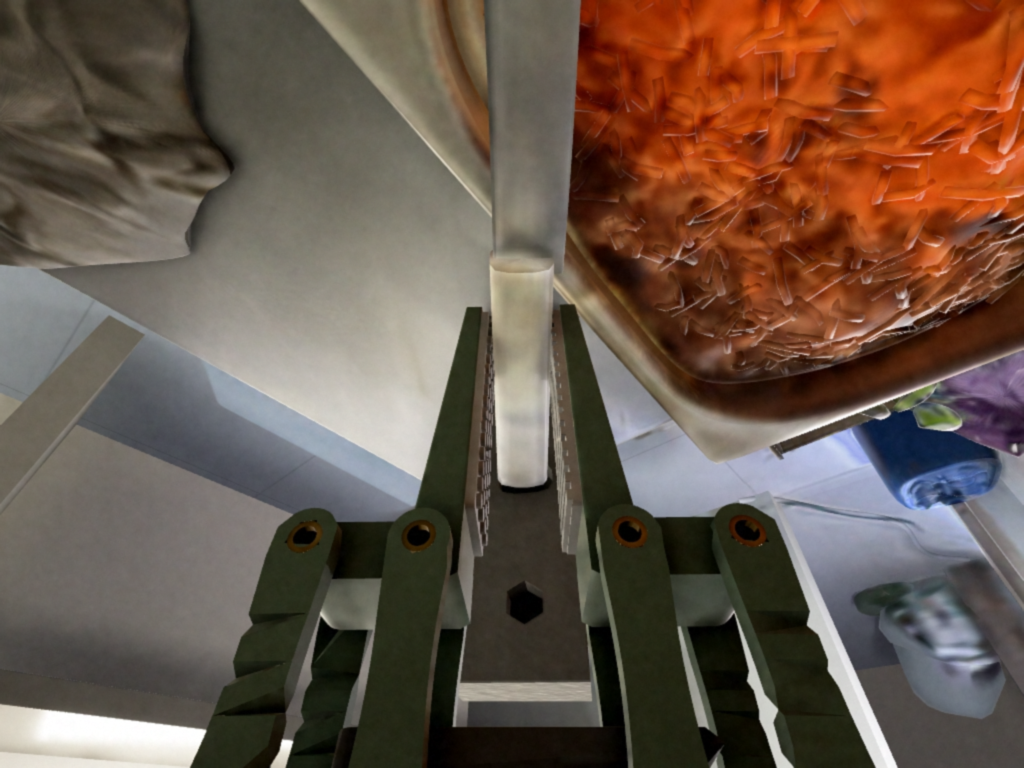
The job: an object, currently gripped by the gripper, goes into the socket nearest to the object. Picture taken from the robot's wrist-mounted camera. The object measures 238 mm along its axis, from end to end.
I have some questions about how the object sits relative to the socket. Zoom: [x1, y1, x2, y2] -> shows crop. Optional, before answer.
[400, 350, 630, 580]
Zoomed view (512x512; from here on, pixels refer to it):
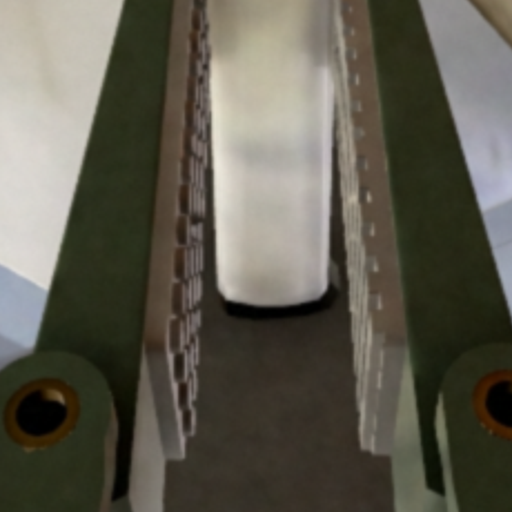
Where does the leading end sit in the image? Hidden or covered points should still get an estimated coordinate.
(272, 289)
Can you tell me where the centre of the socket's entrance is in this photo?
(278, 284)
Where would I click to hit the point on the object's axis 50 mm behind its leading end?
(271, 144)
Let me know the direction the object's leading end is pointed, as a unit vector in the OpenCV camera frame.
[0.02, 0.64, 0.77]
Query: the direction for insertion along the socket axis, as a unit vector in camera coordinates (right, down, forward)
[0.14, 0.69, 0.71]
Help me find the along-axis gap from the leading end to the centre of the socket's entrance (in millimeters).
11 mm
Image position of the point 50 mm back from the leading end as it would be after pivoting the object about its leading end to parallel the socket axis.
(236, 127)
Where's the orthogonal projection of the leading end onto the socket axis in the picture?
(272, 256)
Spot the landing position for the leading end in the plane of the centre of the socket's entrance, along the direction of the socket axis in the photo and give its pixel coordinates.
(278, 317)
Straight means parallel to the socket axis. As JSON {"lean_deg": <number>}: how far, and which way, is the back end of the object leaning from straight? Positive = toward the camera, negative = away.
{"lean_deg": 6}
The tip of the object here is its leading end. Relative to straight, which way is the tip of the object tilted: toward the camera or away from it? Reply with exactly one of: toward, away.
away
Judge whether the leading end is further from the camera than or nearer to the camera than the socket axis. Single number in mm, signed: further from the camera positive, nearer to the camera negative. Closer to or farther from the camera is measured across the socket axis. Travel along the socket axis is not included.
-8
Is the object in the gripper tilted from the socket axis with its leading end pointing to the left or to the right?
left
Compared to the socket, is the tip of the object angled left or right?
Left.
